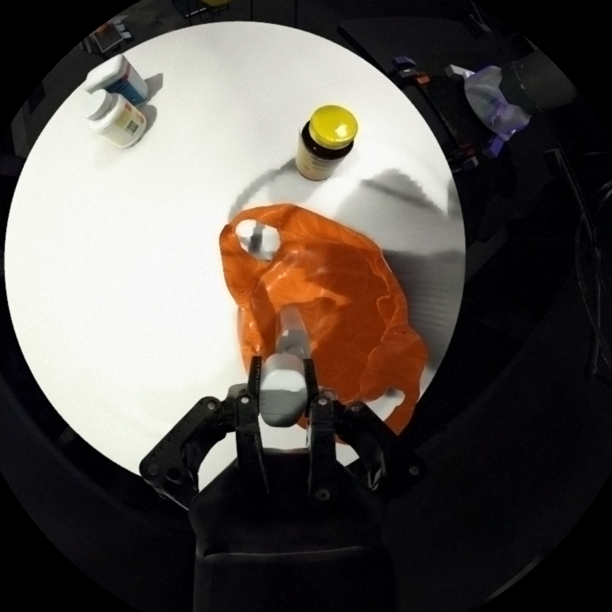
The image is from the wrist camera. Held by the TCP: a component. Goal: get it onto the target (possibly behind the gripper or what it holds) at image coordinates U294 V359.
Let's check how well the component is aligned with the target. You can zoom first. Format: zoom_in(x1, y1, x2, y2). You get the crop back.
zoom_in(230, 330, 330, 430)
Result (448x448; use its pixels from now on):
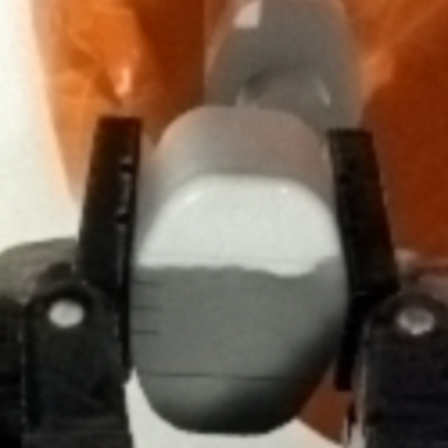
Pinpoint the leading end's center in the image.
(231, 237)
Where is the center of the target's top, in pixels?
(287, 132)
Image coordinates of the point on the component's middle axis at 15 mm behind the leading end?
(234, 296)
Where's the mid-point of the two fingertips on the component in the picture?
(230, 168)
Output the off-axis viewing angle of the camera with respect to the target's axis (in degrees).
26
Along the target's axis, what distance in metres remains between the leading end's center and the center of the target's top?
0.039 m
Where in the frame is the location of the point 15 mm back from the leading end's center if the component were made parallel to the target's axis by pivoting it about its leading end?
(234, 293)
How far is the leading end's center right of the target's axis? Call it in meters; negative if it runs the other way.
-0.011
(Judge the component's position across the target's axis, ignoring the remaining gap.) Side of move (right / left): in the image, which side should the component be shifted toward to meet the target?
Right
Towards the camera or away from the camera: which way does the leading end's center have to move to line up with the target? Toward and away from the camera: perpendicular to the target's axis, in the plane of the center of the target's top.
Away
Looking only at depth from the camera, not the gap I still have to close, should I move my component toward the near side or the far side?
Toward the far side.
